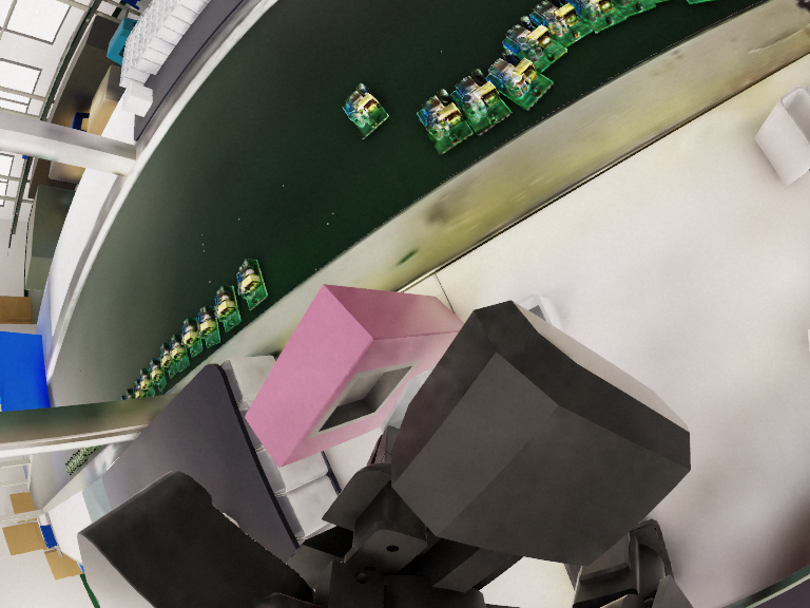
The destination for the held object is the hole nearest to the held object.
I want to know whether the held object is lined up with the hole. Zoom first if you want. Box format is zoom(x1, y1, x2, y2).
zoom(230, 200, 500, 470)
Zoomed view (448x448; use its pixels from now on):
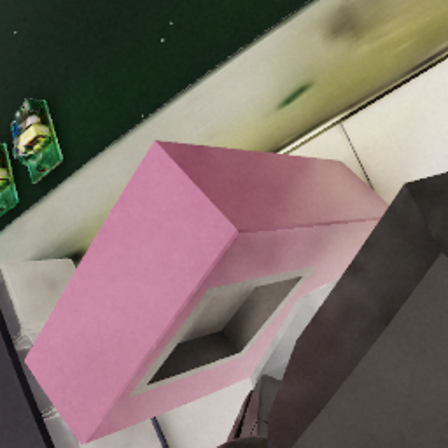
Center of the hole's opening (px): (228, 328)
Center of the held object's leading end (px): (319, 314)
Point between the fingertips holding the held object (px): (272, 393)
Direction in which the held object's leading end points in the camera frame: [-0.71, -0.58, 0.41]
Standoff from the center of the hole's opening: 14.8 mm
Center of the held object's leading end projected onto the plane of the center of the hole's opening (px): (287, 279)
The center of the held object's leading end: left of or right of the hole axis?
Right
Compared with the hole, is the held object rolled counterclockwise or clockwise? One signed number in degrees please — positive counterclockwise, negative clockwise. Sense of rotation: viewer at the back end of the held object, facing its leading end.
10
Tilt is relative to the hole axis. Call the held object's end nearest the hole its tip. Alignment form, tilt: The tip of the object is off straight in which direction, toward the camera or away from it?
The tip is off straight by 2° away from the camera.
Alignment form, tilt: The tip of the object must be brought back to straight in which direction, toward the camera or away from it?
The tip must be brought back 2° toward the camera.
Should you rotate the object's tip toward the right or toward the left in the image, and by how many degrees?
Toward the right, 4°
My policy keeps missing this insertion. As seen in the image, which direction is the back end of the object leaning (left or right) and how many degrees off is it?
Right, 4 degrees
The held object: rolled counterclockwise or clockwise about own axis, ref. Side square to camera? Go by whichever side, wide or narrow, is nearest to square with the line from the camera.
Counterclockwise
